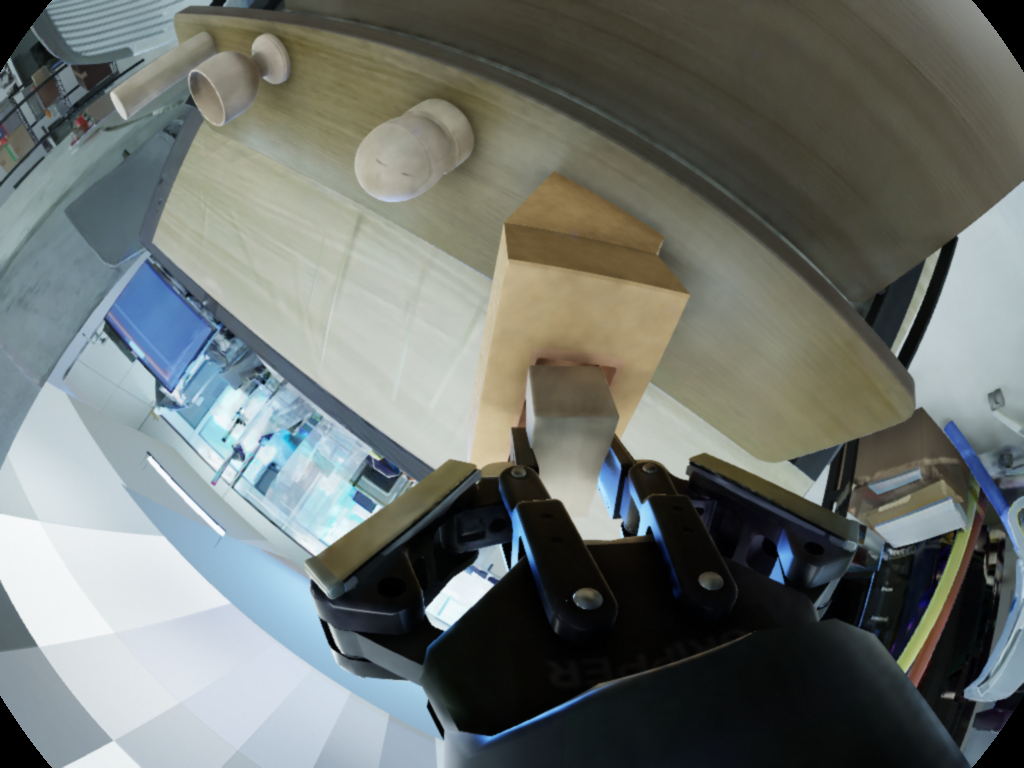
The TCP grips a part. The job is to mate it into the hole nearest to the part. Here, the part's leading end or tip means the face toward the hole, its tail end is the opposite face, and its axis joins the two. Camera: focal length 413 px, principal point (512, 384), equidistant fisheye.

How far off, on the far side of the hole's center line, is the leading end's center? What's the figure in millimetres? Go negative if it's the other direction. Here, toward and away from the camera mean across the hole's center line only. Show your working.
Leading end at (556, 422), hole at (557, 420)
Gap along the axis ≈ 6.2 mm
Pushed straight in, it lands at (554, 412)
Its miss has a component of 8.0 px closer to the camera
Scale that way ≈ 1.57 px/mm
Offset = 8.0 / 1.57 = 5.1 mm
Answer: -5.1
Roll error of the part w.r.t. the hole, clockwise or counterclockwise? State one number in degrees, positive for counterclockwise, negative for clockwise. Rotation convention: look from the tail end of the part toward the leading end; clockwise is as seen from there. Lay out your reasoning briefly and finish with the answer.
Across its leading end, its midline runs from (522, 422) to (589, 422)
Matched to the hole, that would run from (522, 419) to (588, 426)
So it's rolled about 8° counterclockwise
Answer: 8
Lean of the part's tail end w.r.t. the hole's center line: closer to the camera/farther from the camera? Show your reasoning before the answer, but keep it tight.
Leading end at (556, 422)
20 mm back along its center line: (562, 457)
If it were straight, that would be at (562, 459)
The difference has a component of 1.1 px closer to the camera
At about 1.56 px/mm, that's 1.1 / 1.56 = 0.7 mm
Its tail end leans asin(0.7 / 20) = 2° that way, so its leading end points farther from the camera
Answer: Closer
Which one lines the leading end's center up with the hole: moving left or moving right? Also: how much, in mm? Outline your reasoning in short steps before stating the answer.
Leading end at (556, 422), hole at (557, 420)
Gap along the axis ≈ 6.2 mm
Pushed straight in, it lands at (554, 412)
Its miss has a component of 1.7 px left
Scale that way ≈ 2.25 px/mm
Offset = 1.7 / 2.25 = 0.8 mm
Answer: Right, 0.8 mm
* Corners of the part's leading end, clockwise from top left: (528, 364), (602, 365), (577, 468), (517, 468)
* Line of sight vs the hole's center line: 46°
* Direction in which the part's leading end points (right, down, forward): [-0.05, -0.62, 0.78]
